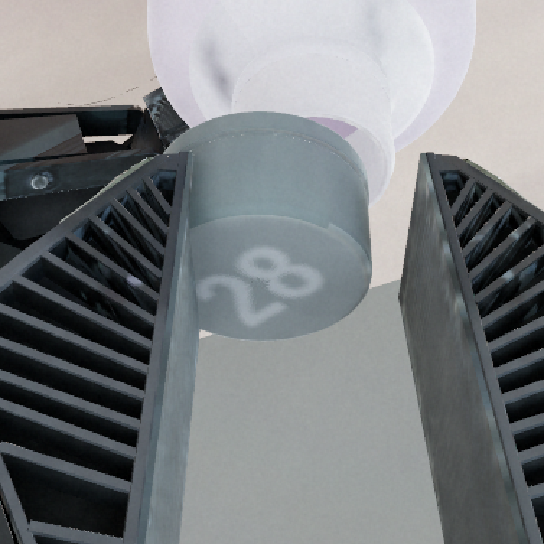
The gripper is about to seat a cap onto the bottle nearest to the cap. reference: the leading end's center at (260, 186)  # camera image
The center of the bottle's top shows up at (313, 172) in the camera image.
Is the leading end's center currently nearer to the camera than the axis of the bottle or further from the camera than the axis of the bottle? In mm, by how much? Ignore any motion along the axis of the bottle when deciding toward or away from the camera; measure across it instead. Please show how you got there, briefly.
Leading end at (260, 186), bottle at (313, 172)
Gap along the axis ≈ 7.6 mm
Pushed straight on, it lands at (262, 151)
Its miss has a component of 20.1 px nearer to the camera
Scale that way ≈ 4.9 px/mm
Offset = 20.1 / 4.9 = 4.1 mm
Answer: 4.1 mm nearer
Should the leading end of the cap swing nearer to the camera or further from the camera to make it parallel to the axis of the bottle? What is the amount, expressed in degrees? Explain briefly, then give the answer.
If it were straight, the cap would be seen about 43° from end-on
It's seen about 48° from end-on
Its back end leans 48 - 43 = 5° further from the camera, so its leading end points nearer to the camera
Answer: 5° further
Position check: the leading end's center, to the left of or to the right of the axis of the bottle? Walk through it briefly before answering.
Leading end at (260, 186), bottle at (313, 172)
Gap along the axis ≈ 7.6 mm
Pushed straight on, it lands at (262, 151)
Its miss has a component of 50.9 px to the left
Scale that way ≈ 6.56 px/mm
Offset = 50.9 / 6.56 = 7.8 mm
Answer: left
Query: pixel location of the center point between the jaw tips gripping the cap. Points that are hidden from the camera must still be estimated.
(261, 226)
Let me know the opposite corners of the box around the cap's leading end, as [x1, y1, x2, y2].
[155, 108, 367, 251]
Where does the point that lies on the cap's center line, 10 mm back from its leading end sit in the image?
(260, 241)
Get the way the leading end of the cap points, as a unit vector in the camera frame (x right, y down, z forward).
[0.03, -0.71, 0.71]
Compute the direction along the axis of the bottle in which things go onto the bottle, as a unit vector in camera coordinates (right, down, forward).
[0.05, -0.64, 0.76]
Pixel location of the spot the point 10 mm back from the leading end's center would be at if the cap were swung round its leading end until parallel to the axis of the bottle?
(258, 236)
